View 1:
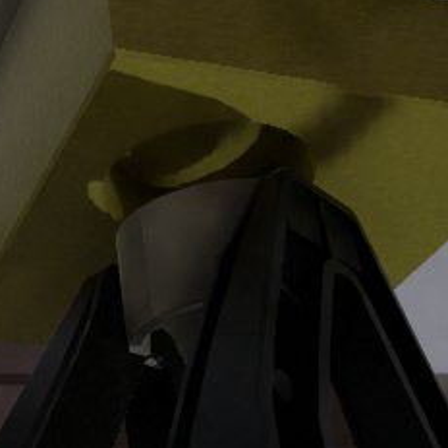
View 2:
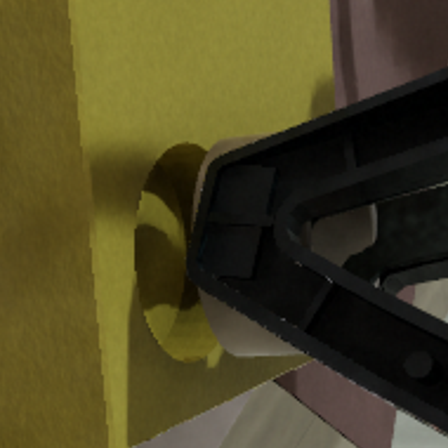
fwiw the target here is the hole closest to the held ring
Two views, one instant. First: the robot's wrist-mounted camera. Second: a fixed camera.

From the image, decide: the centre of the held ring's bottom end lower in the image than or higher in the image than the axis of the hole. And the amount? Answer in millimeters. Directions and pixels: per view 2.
Higher, 0.5 mm
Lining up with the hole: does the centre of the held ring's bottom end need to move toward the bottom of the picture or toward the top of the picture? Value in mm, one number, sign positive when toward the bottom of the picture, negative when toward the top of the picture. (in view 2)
0.5
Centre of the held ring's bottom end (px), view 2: (236, 247)
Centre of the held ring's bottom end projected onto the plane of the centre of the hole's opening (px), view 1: (216, 181)
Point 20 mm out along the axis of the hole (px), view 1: (234, 335)
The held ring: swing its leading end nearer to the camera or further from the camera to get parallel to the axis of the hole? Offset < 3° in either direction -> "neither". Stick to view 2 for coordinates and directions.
Further
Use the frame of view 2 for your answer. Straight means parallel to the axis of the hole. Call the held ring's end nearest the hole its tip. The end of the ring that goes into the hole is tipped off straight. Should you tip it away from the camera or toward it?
away
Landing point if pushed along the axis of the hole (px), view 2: (187, 249)
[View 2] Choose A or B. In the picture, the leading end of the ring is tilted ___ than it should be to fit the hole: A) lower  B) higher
A
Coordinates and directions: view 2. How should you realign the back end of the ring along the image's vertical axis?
Tilt it down
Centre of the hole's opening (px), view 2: (190, 252)
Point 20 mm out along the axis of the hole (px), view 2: (348, 248)
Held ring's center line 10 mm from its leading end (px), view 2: (318, 240)
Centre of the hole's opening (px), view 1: (209, 184)
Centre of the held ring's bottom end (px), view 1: (223, 228)
